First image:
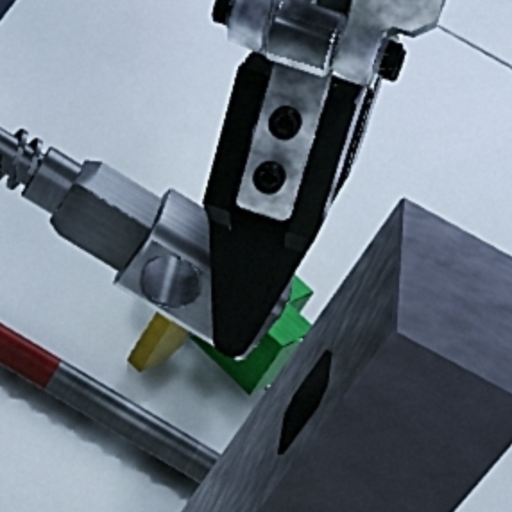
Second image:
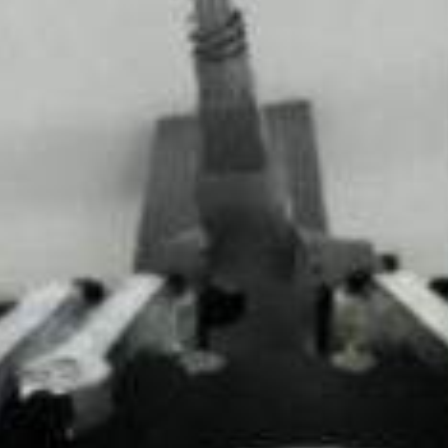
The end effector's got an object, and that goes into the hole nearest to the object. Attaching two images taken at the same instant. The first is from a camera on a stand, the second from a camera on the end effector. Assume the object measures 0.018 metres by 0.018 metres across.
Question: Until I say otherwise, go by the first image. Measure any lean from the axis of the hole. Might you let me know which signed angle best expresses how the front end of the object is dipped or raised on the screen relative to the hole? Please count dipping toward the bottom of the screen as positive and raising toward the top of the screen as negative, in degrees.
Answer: +3°
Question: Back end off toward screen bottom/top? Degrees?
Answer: Toward screen top, 3°
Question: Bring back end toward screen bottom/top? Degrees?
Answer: Toward screen bottom, 3°
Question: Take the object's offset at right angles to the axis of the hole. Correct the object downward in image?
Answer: Yes
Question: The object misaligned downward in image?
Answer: No
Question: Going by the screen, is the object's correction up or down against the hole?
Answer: The correction is down on the screen.
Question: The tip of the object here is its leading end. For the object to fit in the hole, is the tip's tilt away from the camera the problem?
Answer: Yes
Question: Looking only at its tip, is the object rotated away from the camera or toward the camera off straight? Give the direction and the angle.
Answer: Away from the camera, 2°
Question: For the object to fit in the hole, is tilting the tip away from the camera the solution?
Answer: No
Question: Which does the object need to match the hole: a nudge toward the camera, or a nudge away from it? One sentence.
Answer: It needs a nudge toward the camera.
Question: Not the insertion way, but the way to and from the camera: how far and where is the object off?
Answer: 8.5 mm too far from the camera
